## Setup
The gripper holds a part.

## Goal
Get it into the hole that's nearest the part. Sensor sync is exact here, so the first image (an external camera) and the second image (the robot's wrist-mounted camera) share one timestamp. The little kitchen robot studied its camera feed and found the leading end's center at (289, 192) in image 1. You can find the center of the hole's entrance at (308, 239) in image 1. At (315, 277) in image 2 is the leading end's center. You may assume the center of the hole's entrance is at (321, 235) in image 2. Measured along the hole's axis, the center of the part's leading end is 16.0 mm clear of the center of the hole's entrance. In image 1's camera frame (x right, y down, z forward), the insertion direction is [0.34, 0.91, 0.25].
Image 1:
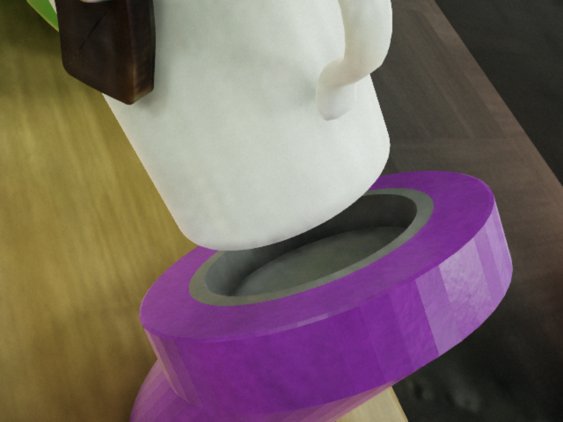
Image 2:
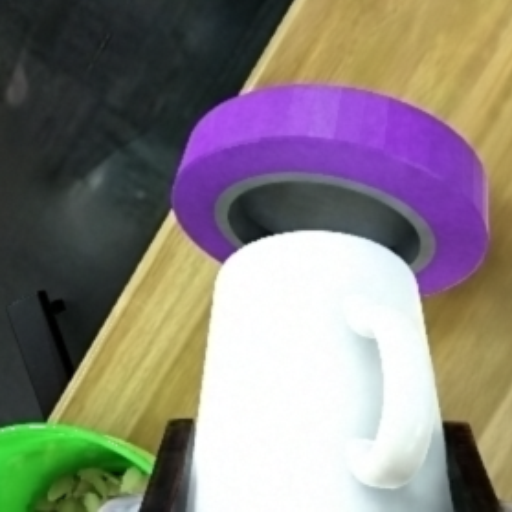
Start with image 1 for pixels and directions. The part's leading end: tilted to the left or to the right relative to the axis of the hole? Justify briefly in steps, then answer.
Leading end at (289, 192)
50 mm back along its center line: (220, 36)
If it were straight, that would be at (229, 30)
The difference has a component of 10.1 px to the left
At about 3.64 px/mm, that's 10.1 / 3.64 = 2.8 mm
Its tail end leans asin(2.8 / 50) = 3° that way, so its leading end points to the right
Answer: Right
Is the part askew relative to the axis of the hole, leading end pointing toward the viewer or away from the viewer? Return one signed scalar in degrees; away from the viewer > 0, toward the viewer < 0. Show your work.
If it were straight, the part would be seen about 77° from end-on
It's seen about 66° from end-on
Its tail end leans 77 - 66 = 11° toward the viewer, so its leading end points away from the viewer
Answer: 11
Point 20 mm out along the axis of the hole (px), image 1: (286, 180)
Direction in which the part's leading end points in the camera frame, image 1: [0.37, 0.82, 0.43]
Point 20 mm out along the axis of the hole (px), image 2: (313, 286)
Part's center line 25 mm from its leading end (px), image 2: (317, 346)
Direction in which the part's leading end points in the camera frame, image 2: [0.04, -0.75, 0.66]
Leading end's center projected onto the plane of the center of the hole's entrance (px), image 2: (321, 236)
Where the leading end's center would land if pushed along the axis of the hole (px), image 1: (306, 240)
